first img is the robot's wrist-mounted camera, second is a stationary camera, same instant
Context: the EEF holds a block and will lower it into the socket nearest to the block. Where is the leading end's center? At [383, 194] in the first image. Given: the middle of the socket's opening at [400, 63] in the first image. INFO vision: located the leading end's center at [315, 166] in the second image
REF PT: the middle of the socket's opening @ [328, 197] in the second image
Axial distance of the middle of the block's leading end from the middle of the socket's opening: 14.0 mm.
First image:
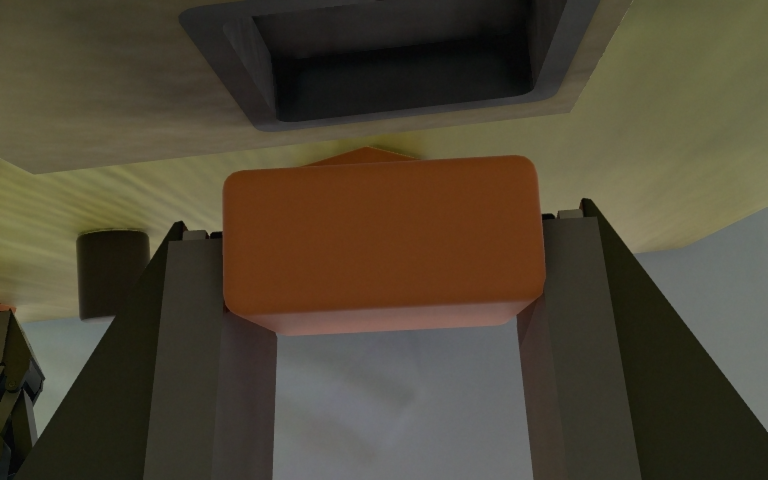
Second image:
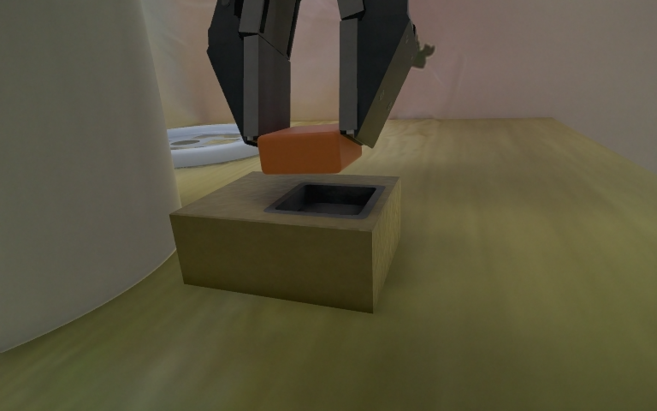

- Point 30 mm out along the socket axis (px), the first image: [430, 329]
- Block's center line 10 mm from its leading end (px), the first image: [387, 281]
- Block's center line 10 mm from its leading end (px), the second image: [312, 140]
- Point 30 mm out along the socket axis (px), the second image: [324, 123]
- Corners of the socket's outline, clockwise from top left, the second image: [272, 209], [305, 184], [377, 187], [358, 215]
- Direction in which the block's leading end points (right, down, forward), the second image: [0.10, 0.95, 0.30]
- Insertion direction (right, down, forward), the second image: [0.05, 0.94, 0.34]
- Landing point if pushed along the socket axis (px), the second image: [317, 200]
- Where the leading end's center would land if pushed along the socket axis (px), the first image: [371, 77]
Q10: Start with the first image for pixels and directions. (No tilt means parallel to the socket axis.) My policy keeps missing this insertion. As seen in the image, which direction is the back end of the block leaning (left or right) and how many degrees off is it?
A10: Left, 3 degrees
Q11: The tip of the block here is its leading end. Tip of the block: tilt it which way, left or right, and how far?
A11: 3° to the left
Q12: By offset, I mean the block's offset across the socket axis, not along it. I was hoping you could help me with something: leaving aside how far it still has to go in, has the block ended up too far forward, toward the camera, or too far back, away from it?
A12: back
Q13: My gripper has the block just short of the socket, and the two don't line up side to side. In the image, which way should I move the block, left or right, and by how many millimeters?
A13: Right, 4 mm
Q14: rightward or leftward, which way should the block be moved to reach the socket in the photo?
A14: rightward
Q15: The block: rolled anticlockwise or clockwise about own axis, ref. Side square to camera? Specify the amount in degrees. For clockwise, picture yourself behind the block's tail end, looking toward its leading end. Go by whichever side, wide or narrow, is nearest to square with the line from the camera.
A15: Anticlockwise, 2°
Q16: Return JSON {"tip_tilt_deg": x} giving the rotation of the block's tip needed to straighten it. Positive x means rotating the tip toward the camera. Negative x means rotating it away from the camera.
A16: {"tip_tilt_deg": 2}
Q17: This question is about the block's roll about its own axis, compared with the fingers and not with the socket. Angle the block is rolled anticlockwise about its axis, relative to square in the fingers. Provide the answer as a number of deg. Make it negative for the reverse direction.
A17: -1
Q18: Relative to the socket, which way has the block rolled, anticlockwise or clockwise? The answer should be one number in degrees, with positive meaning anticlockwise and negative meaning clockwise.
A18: -1
